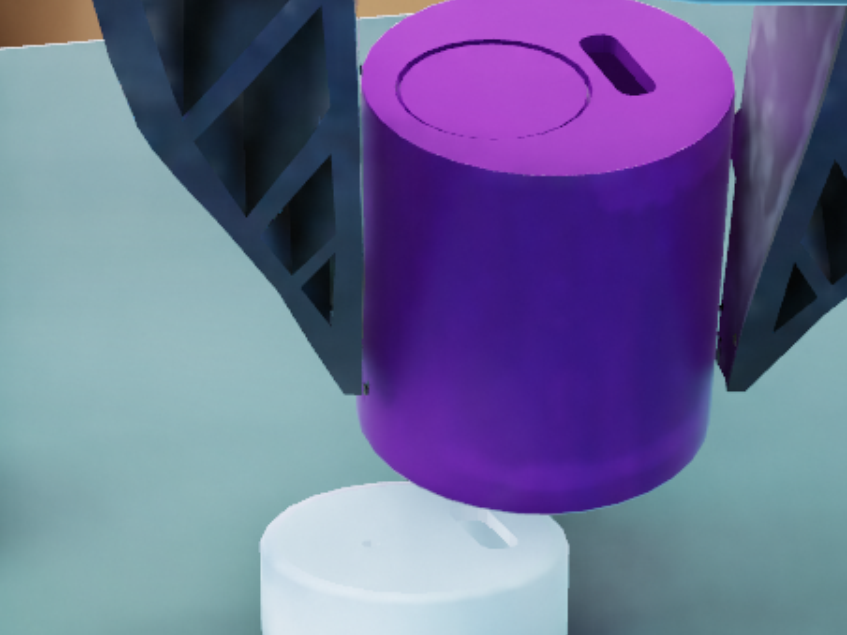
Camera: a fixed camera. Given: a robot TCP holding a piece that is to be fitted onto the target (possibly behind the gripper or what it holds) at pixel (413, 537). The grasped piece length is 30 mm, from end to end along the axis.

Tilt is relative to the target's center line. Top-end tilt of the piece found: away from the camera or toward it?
The top end is tilted 14° toward the camera.
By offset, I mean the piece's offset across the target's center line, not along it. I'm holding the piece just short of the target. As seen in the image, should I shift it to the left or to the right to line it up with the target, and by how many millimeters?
To the left, 9.0 mm
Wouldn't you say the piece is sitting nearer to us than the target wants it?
No
